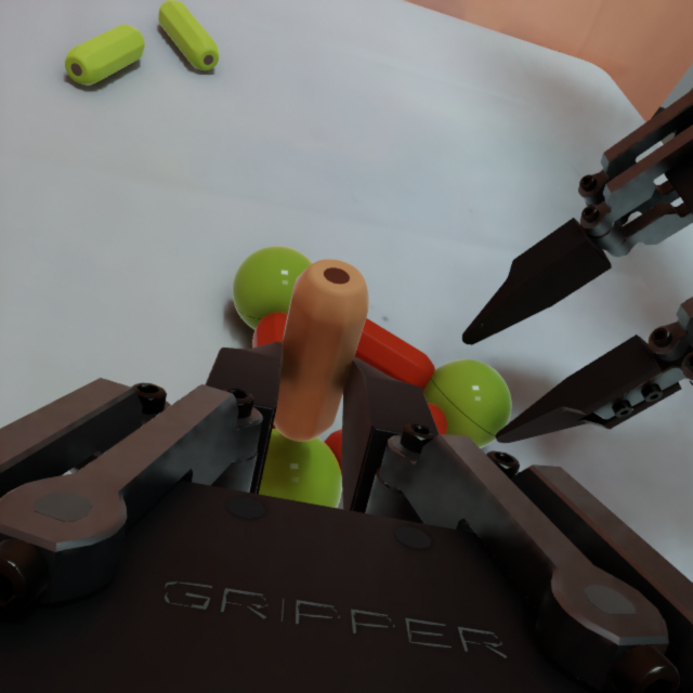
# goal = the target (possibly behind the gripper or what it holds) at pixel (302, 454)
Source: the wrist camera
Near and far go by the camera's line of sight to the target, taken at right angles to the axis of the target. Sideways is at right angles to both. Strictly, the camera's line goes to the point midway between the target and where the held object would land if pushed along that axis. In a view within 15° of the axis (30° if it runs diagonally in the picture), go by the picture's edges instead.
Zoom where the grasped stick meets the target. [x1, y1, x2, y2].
[150, 160, 500, 510]
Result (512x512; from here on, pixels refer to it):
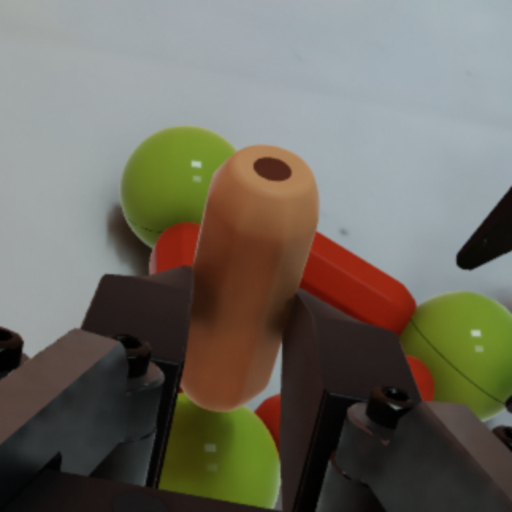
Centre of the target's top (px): (223, 430)
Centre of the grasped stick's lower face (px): (216, 386)
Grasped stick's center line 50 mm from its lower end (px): (271, 171)
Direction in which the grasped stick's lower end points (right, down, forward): [-0.22, 0.73, 0.65]
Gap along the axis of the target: 13.7 mm
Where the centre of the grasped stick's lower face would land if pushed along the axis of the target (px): (195, 425)
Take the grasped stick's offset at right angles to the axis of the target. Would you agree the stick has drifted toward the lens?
Yes
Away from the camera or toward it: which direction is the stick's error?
Toward the camera.
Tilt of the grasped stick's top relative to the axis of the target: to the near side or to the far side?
Far side
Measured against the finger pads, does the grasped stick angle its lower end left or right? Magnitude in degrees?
0 degrees
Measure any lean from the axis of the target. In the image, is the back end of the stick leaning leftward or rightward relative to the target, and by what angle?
Leftward, 10°
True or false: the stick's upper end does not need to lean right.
false
